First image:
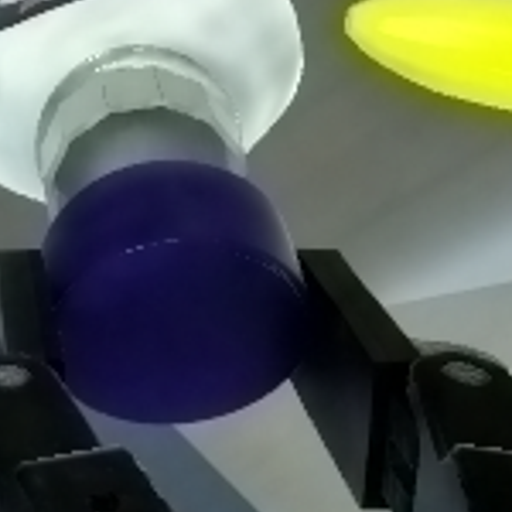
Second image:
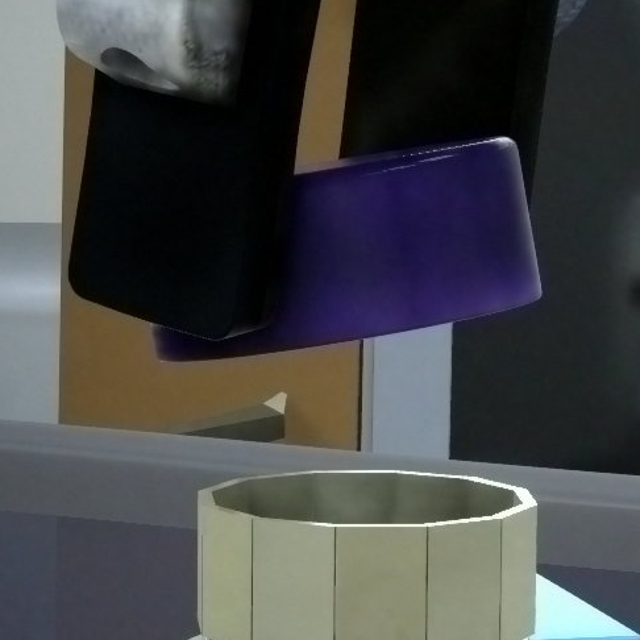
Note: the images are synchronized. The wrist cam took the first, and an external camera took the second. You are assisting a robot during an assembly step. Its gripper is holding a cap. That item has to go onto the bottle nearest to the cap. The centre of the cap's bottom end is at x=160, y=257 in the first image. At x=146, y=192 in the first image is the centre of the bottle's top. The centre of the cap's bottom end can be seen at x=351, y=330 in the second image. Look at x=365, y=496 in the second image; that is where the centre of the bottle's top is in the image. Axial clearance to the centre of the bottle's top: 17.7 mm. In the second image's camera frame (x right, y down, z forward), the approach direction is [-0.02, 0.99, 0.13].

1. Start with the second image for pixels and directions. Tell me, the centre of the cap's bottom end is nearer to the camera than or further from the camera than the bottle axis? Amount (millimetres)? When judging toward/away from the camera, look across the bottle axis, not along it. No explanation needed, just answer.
further, 1 mm
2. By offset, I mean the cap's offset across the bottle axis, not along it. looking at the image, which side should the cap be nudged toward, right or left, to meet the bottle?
right
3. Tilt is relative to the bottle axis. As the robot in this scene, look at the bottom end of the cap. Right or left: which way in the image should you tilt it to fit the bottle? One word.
left
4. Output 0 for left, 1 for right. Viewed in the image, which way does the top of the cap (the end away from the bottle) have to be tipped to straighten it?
1
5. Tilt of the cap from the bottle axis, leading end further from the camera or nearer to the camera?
nearer
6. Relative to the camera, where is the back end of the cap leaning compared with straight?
Away from the camera
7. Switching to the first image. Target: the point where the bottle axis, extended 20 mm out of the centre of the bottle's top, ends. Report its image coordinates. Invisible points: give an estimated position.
x=160, y=255
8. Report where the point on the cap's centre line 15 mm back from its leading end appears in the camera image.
x=175, y=328
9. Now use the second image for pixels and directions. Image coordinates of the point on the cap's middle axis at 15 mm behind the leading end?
x=327, y=190
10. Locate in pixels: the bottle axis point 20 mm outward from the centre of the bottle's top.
x=368, y=310
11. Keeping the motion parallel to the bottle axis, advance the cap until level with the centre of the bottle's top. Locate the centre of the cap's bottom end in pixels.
x=348, y=495
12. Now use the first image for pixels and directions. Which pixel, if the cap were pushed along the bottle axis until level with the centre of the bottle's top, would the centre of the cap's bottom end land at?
x=148, y=202
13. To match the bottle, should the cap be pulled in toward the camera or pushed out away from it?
Pulled in
